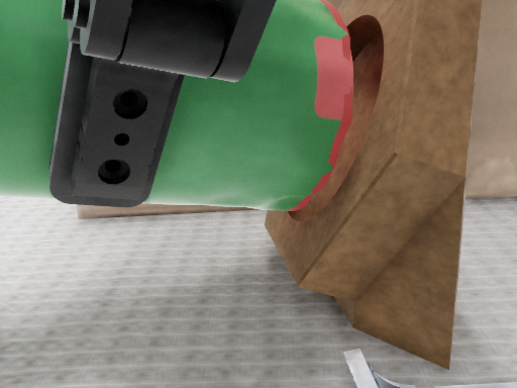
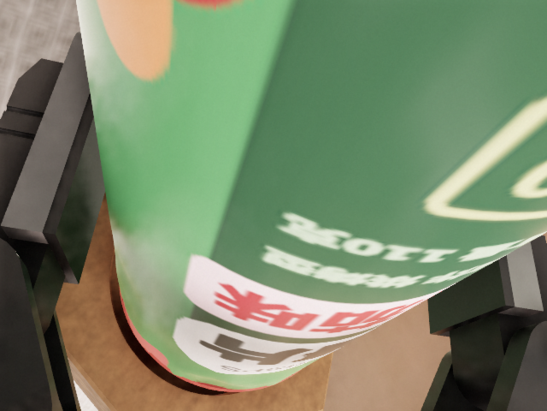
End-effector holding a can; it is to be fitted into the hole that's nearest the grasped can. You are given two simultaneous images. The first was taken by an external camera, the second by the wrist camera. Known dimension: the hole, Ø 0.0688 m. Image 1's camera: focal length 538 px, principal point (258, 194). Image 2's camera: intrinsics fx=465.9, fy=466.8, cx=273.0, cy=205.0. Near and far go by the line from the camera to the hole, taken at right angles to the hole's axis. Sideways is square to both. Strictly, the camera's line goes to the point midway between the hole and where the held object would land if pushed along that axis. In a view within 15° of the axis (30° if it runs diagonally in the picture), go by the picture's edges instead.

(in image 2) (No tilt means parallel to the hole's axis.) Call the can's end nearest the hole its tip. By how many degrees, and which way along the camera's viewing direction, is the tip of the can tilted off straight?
11° away from the camera
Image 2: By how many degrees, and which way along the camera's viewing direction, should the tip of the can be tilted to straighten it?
11° toward the camera
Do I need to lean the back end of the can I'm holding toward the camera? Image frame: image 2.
No.
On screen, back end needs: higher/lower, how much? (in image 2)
Lower, 13°
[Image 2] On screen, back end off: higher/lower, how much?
Higher, 13°
